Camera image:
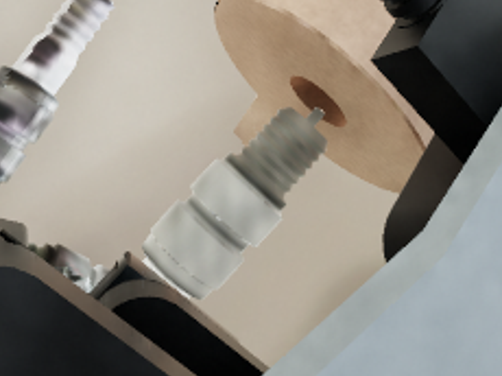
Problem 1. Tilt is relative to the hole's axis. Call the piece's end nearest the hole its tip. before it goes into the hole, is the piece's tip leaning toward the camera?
yes
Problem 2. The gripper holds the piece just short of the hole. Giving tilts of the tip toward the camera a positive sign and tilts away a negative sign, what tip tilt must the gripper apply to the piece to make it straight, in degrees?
-13°
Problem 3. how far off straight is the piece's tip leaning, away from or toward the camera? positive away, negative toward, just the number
-13°
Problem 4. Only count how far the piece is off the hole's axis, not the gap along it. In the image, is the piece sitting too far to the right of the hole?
Yes
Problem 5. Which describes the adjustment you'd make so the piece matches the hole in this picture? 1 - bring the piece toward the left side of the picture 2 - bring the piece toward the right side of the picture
1
